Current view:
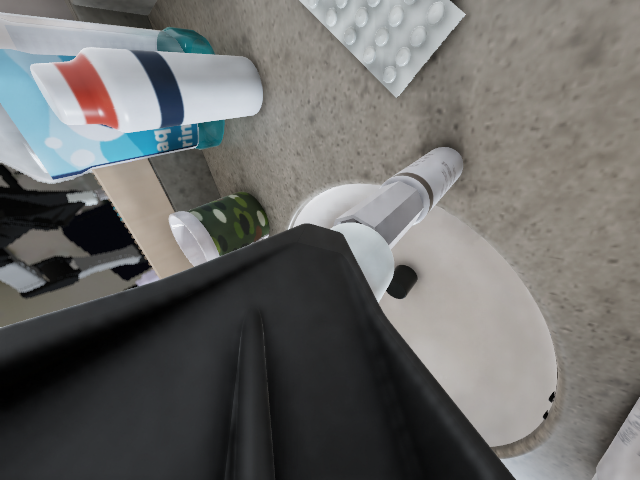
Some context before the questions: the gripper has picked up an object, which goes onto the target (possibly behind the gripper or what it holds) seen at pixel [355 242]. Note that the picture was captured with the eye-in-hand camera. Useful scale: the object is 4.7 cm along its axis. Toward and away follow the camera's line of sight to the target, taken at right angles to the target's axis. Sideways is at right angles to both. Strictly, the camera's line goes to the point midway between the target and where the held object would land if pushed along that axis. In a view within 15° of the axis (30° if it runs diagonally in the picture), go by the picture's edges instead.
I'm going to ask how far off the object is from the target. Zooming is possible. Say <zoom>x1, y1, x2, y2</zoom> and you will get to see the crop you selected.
<zoom>280, 160, 430, 310</zoom>
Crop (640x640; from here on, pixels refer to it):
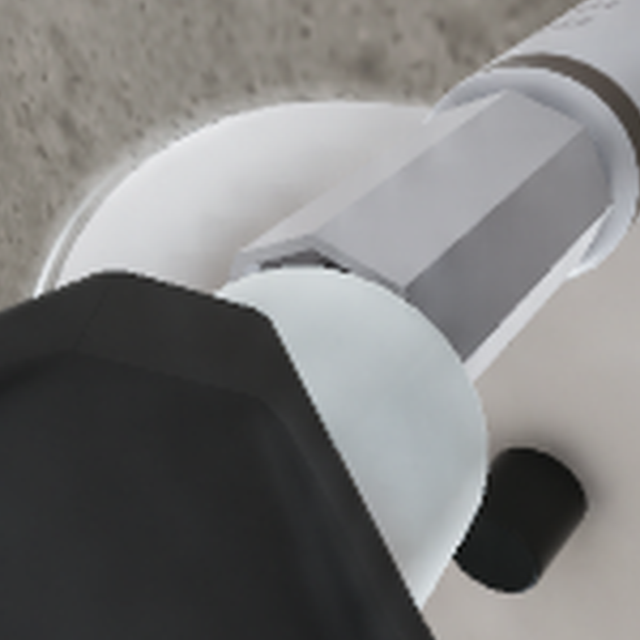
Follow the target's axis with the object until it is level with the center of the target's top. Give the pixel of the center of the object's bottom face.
(356, 391)
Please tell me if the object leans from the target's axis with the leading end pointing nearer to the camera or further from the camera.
Further
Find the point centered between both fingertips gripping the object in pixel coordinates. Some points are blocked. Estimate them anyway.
(77, 457)
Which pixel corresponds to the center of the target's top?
(320, 354)
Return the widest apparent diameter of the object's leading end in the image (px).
332 px
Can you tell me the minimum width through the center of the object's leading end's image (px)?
270 px
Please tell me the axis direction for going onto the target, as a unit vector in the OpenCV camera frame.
[0.62, -0.46, 0.63]
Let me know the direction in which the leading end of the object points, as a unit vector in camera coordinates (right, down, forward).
[0.53, -0.34, 0.78]
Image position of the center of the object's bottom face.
(327, 419)
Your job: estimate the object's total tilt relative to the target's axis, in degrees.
12°
